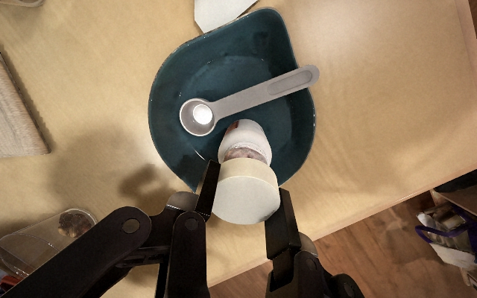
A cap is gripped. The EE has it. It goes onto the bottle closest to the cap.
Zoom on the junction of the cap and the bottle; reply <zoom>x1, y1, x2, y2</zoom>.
<zoom>190, 140, 290, 240</zoom>
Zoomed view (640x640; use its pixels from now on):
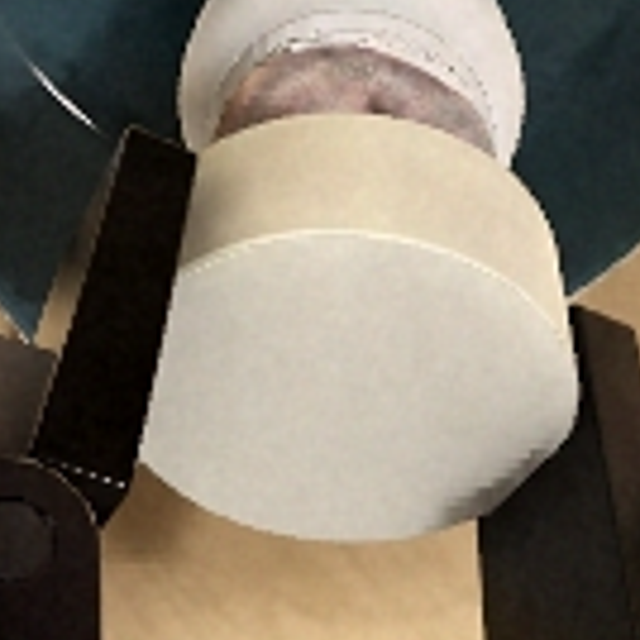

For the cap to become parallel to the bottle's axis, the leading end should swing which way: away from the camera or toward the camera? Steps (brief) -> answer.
If it were straight, the cap would be seen about 31° from end-on
It's seen about 45° from end-on
Its rear end leans 45 - 31 = 14° away from the camera, so its leading end points toward the camera
Answer: Away

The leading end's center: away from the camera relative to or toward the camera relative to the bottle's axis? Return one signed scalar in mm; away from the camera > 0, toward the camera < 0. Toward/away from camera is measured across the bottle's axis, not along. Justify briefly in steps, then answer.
Leading end at (344, 277), bottle at (346, 188)
Gap along the axis ≈ 21.6 mm
Pushed straight on, it lands at (345, 185)
Its miss has a component of 3.0 px toward the camera
Scale that way ≈ 7.24 px/mm
Offset = 3.0 / 7.24 = 0.4 mm
Answer: -0.4

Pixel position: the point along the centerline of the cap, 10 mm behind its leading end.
(342, 351)

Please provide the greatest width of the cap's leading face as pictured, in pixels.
420 px

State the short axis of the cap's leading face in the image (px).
301 px

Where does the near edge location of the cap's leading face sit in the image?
(345, 110)

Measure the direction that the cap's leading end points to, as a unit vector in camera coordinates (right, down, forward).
[0.05, -0.56, 0.83]
